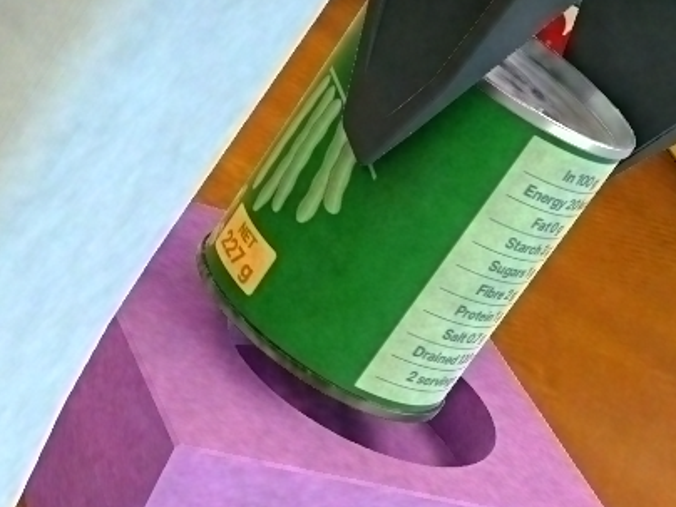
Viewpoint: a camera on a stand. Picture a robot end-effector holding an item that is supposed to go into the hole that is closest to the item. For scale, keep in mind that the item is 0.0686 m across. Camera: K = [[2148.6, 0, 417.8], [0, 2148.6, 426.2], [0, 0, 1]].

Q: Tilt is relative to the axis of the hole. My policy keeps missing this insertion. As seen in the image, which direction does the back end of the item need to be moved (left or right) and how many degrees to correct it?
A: Left, 7 degrees
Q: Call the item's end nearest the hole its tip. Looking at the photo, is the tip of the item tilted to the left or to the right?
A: To the left.
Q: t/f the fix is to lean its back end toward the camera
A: true
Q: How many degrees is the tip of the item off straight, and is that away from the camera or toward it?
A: 3°, toward the camera
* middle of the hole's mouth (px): [363, 375]
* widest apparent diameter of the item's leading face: 291 px
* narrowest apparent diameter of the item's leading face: 101 px
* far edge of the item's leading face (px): [342, 286]
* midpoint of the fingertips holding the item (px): [444, 169]
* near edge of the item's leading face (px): [293, 375]
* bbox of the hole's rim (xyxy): [227, 290, 495, 467]
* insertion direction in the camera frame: [-0.44, 0.79, 0.41]
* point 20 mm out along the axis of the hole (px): [401, 306]
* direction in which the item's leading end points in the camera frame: [-0.56, 0.75, 0.36]
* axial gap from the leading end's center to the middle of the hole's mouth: 6 mm
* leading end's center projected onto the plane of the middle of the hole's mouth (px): [309, 347]
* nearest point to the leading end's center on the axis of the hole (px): [374, 355]
